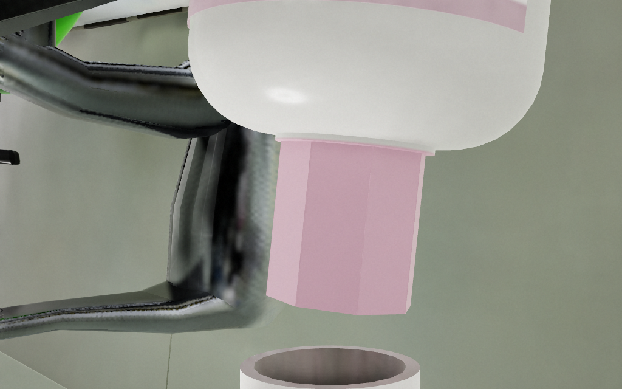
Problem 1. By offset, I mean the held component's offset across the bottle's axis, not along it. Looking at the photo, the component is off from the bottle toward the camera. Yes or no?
No
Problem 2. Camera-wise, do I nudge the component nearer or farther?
nearer
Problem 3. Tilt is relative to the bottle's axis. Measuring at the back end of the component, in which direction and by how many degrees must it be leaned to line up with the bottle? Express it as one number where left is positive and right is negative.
+5.7°
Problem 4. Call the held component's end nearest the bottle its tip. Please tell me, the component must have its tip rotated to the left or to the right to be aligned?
To the right.
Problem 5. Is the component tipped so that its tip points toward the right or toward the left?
Its tip points toward the left.
